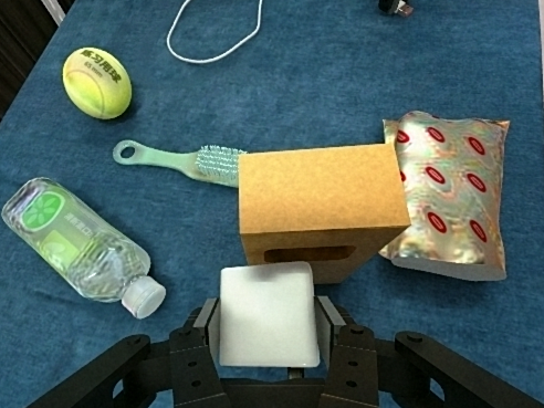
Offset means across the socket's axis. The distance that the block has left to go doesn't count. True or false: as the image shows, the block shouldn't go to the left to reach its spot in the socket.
True
